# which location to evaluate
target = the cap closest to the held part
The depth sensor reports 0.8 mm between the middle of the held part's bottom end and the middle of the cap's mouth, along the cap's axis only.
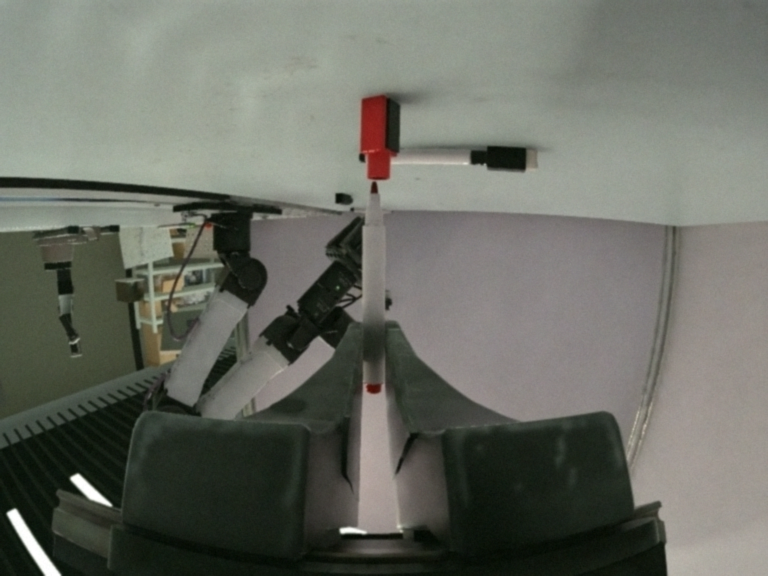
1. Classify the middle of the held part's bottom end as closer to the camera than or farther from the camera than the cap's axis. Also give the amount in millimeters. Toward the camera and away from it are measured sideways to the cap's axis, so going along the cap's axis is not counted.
Hard to tell from this view: somewhere between 4.0 mm closer and 6.0 mm farther. A closer look or another angle would help.

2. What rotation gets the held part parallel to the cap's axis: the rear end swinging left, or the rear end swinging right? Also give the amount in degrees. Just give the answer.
0.9 deg left

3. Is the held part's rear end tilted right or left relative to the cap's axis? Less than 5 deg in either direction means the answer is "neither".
neither
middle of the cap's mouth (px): (378, 178)
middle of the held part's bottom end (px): (374, 181)
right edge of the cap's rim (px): (387, 178)
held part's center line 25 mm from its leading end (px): (374, 242)
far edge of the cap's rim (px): (378, 179)
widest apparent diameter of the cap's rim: 19 px
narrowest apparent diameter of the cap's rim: 3 px
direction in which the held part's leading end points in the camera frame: [0.00, -0.99, -0.13]
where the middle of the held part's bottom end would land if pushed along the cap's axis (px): (374, 179)
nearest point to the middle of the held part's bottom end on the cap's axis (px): (378, 180)
